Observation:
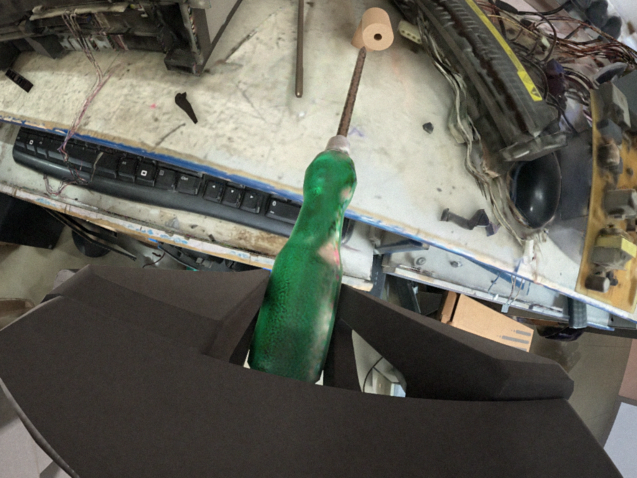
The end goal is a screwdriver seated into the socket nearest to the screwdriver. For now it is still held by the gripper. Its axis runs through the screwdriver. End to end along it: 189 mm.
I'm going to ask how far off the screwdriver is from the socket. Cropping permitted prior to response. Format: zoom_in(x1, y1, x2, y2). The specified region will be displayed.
zoom_in(310, 0, 410, 100)
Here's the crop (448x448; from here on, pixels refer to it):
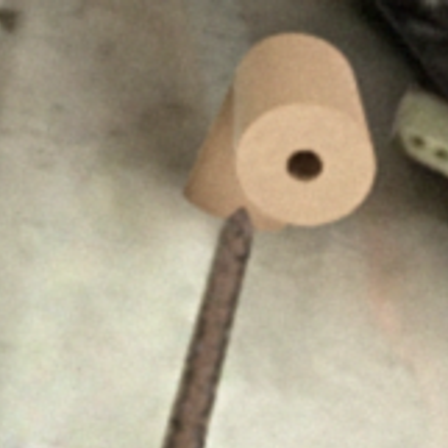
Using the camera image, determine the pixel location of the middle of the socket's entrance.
(304, 165)
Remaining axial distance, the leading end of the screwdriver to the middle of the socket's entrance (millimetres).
19.6 mm
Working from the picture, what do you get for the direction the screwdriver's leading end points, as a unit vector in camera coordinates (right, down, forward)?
[0.21, -0.89, 0.41]
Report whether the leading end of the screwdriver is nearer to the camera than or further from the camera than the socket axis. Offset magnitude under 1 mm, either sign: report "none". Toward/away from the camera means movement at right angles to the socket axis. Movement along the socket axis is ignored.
none
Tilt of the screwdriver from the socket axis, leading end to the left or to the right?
Right
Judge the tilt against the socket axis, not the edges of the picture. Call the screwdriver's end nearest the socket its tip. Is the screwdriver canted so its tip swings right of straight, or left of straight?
Right
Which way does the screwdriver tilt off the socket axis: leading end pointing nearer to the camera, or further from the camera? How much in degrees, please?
Nearer, 4 degrees
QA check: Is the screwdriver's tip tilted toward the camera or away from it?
The tip is tilted 4° toward the camera.
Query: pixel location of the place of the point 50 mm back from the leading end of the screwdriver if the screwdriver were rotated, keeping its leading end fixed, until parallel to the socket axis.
(241, 370)
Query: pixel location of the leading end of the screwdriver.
(242, 211)
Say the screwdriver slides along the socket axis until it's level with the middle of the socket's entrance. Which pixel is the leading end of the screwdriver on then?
(242, 166)
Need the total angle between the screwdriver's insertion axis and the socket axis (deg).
8 degrees
